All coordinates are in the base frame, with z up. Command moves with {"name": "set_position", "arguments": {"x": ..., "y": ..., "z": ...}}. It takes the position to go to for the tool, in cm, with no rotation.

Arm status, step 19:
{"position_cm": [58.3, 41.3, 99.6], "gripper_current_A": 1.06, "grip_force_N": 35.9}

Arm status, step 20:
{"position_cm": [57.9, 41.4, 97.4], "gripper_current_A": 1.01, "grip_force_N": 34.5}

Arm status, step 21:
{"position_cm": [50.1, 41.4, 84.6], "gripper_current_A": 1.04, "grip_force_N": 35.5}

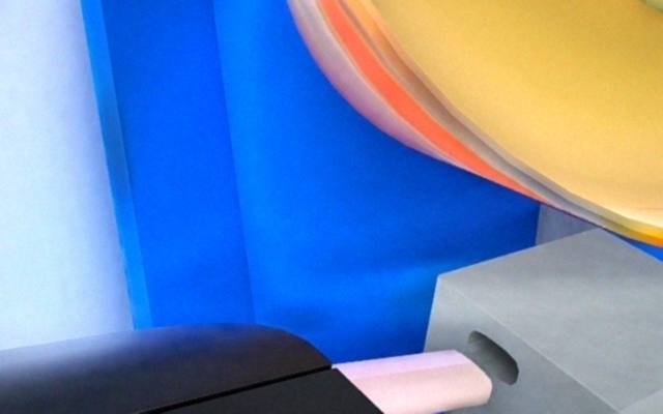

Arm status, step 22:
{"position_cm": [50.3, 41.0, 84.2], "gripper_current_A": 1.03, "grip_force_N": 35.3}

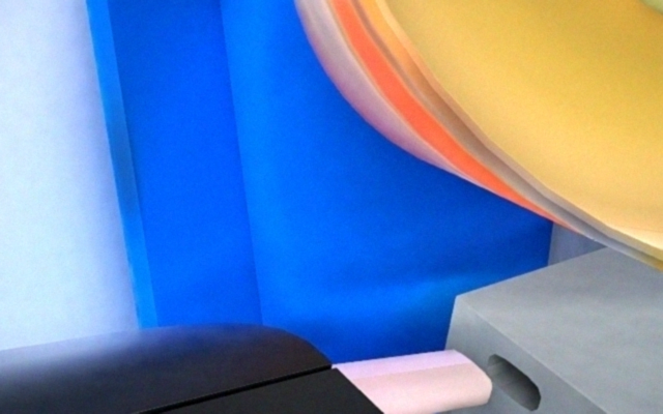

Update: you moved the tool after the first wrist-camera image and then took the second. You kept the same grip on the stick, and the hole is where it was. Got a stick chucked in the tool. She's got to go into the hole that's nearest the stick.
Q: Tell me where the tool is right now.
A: [50.3, 41.0, 84.2]

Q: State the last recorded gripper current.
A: 1.03 A

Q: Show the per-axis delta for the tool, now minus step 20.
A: [-7.6, -0.4, -13.2]

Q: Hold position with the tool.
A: {"name": "set_position", "arguments": {"x": 50.3, "y": 41.0, "z": 84.2}}
